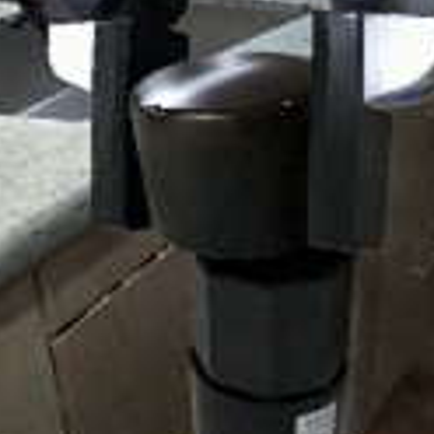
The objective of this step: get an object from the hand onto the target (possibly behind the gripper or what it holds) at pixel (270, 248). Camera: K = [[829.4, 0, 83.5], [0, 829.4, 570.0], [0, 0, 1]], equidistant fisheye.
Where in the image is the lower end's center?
(248,212)

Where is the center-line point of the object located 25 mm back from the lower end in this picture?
(229,81)

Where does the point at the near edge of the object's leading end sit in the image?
(248,259)

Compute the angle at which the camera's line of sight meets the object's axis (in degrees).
64 degrees

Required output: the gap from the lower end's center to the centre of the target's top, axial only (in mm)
3.2 mm

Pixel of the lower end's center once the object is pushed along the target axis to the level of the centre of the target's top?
(249,228)

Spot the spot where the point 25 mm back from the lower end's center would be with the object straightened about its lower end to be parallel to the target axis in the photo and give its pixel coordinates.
(244,80)

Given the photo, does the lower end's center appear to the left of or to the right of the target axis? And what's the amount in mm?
Left, 3.7 mm

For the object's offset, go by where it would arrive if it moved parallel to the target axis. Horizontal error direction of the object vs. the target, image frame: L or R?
L

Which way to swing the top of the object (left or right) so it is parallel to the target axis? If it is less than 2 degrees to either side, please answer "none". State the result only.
Right

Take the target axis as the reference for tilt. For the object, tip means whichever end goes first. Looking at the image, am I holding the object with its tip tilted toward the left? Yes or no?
No

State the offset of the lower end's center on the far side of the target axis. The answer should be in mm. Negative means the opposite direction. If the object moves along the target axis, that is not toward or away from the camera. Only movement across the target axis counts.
7.4

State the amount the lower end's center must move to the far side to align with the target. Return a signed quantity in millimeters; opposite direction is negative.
-7.4
